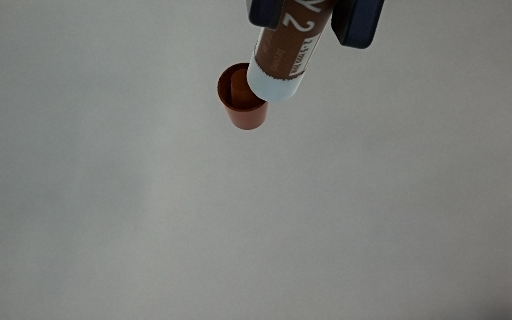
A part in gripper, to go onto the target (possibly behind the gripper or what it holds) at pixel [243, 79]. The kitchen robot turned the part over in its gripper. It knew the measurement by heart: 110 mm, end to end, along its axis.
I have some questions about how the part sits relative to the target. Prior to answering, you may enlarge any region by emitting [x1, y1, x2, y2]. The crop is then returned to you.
[190, 0, 320, 130]
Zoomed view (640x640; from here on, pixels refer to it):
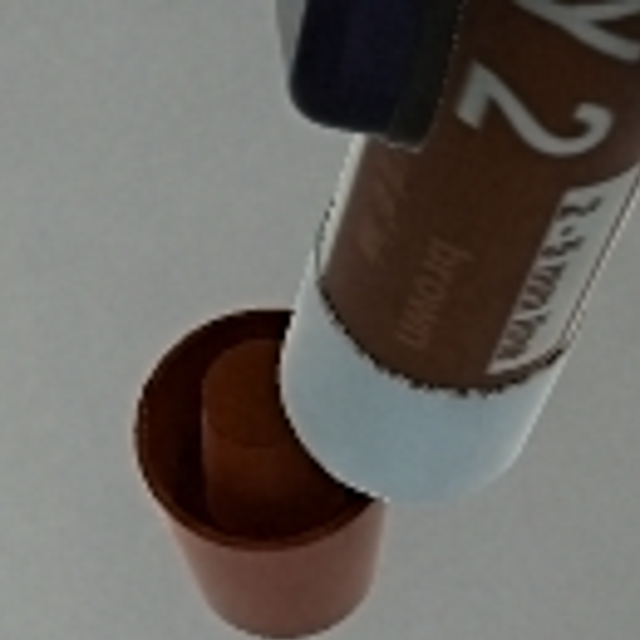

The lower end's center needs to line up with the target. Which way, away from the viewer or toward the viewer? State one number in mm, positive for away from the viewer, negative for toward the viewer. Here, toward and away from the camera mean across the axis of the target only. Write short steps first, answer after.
Lower end at (405, 391), target at (261, 392)
Gap along the axis ≈ 2.3 mm
Pushed straight on, it lands at (405, 406)
Its miss has a component of 26.9 px toward the viewer
Scale that way ≈ 13.15 px/mm
Offset = 26.9 / 13.15 = 2.0 mm
Final answer: 2.0

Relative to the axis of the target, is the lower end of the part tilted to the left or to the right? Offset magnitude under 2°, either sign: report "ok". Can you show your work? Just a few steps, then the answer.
Lower end at (405, 391)
30 mm back along its center line: (498, 160)
If it were straight, that would be at (396, 168)
The difference has a component of 102.9 px to the right
At about 16.9 px/mm, that's 102.9 / 16.9 = 6.1 mm
Its upper end leans asin(6.1 / 30) = 12° that way, so its lower end points to the left
Final answer: left
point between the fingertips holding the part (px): (564, 140)
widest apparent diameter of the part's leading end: 260 px
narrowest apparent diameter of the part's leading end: 228 px
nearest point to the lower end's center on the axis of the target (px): (259, 378)
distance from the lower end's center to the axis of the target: 10.0 mm
